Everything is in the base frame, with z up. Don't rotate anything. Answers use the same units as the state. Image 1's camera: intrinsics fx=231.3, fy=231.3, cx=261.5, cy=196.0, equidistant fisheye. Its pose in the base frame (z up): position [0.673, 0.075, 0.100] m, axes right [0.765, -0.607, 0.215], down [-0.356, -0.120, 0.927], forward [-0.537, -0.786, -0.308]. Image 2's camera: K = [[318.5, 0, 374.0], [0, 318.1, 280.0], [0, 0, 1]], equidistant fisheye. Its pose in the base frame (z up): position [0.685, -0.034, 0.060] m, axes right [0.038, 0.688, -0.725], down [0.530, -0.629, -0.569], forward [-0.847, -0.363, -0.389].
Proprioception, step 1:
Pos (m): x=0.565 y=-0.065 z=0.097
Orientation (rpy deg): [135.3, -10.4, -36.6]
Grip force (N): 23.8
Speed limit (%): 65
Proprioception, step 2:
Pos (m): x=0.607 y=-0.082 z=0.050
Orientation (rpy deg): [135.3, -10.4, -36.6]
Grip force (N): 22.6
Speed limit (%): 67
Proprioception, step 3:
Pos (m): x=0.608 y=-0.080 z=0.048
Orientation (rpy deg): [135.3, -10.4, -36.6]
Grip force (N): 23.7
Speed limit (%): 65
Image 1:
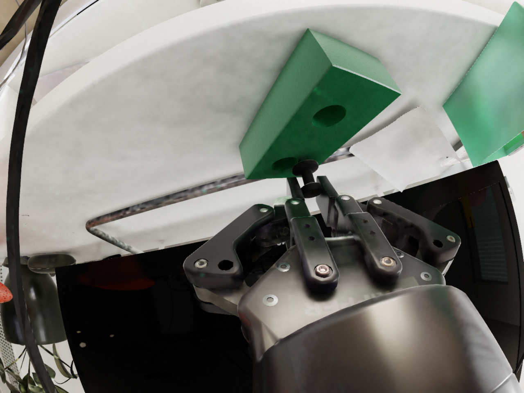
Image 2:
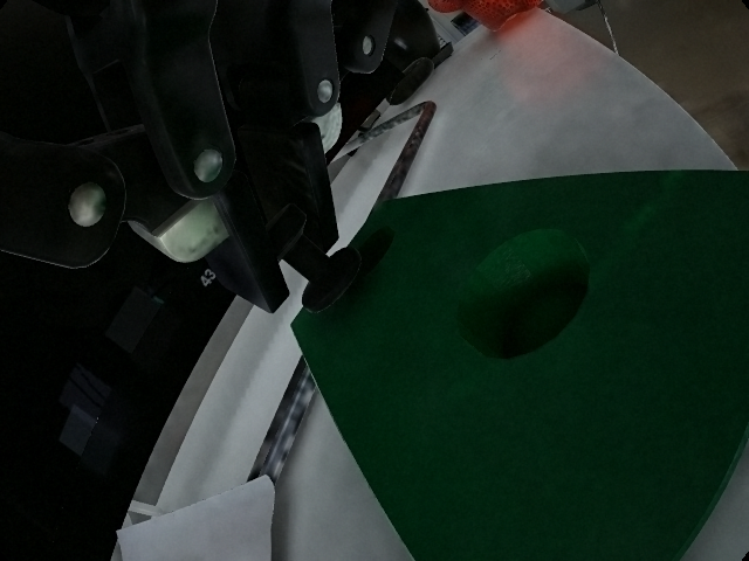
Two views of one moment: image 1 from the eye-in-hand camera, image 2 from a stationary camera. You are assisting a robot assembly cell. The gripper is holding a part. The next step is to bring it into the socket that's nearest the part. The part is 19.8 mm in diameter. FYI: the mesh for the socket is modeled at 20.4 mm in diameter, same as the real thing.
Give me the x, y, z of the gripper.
x=0.608 y=-0.080 z=0.048

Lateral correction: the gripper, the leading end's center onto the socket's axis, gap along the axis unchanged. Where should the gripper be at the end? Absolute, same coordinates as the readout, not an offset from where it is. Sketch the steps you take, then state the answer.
Now at x=0.608 y=-0.080 z=0.048
Move by x=-0.011 y=0.008 z=0.000
x: 0.608 - 0.011 = 0.597
y: -0.080 + 0.008 = -0.072
z: 0.048 + 0.000 = 0.048
So: x=0.597 y=-0.072 z=0.048

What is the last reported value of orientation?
[135.3, -10.4, -36.6]

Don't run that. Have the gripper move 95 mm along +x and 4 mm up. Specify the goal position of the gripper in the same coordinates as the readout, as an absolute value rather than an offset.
x=0.703 y=-0.080 z=0.052
